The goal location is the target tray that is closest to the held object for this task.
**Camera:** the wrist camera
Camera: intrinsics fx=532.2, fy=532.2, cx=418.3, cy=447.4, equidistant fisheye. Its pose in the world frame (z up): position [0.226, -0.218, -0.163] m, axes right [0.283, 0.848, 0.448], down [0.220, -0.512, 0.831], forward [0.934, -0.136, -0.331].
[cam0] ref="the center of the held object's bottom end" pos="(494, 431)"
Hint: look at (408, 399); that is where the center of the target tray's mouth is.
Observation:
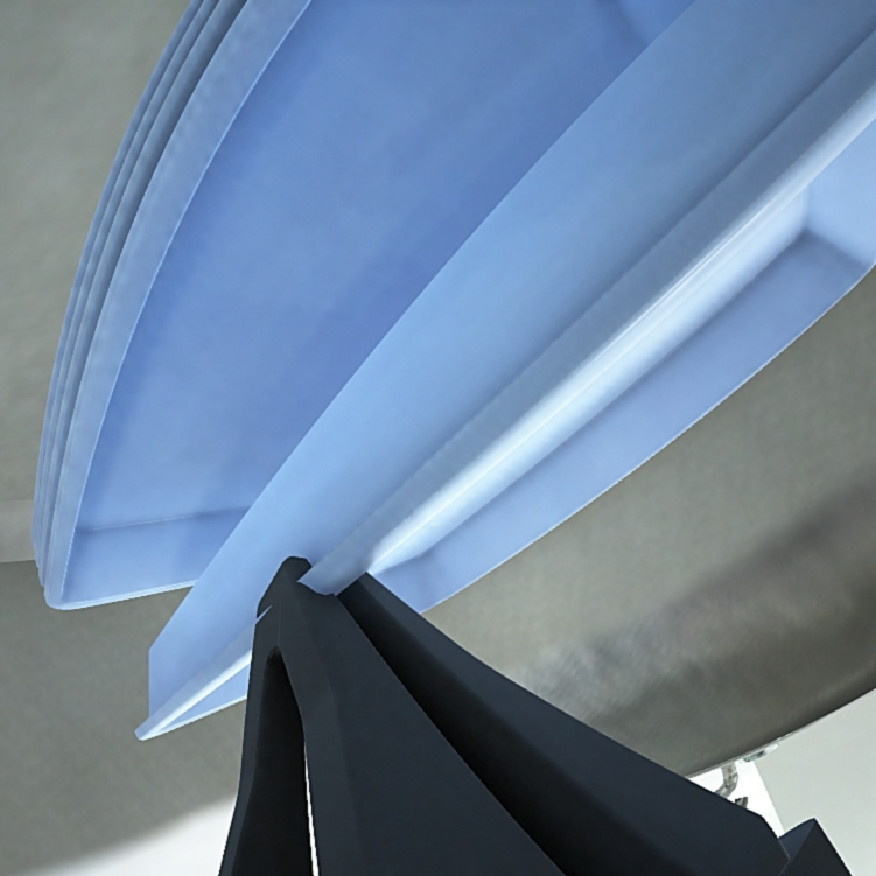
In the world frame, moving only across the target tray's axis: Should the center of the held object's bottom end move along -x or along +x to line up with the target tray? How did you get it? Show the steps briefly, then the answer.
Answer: Move right ≈ -18.4 mm, along [0.06, 1.00, 0.00]
Move to the far side ≈ -6.8 mm, along [1.00, -0.06, 0.00]
x: -18.4 × 0.06 + -6.8 × 1.0 = -7.9 mm
Final answer: -x
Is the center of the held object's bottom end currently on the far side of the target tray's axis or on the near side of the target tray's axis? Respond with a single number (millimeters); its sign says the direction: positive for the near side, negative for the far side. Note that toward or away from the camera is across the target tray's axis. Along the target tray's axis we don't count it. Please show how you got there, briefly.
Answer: Leading end at (494, 431), target tray at (408, 399)
Gap along the axis ≈ 21.6 mm
Pushed straight in, it lands at (461, 378)
Its miss has a component of 8.5 px to the far side
Scale that way ≈ 1.25 px/mm
Offset = 8.5 / 1.25 = 6.8 mm
Final answer: -6.8
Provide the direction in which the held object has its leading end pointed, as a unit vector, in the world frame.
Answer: [-0.04, -0.06, -1.00]
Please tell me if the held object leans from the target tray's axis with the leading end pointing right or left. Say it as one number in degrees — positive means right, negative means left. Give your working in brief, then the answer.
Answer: Leading end at (494, 431)
30 mm back along its center line: (546, 510)
If it were straight, that would be at (541, 512)
The difference has a component of 5.6 px right
At about 3.27 px/mm, that's 5.6 / 3.27 = 1.7 mm
Its rear end leans asin(1.7 / 30) = 3° that way, so its leading end points left
Final answer: -3
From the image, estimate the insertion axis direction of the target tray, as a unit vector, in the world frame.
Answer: [0.00, 0.00, -1.00]
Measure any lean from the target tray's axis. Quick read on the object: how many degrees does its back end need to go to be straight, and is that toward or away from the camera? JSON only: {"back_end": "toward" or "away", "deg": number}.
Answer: {"back_end": "toward", "deg": 2}
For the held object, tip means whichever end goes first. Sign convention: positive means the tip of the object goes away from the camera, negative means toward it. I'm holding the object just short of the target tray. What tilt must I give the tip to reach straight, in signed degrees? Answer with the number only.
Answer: 2
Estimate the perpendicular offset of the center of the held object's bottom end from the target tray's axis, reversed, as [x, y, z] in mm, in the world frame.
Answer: [-7.8, -18.0, 0.0]
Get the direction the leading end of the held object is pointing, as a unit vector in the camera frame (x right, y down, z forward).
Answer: [-0.50, -0.81, 0.30]
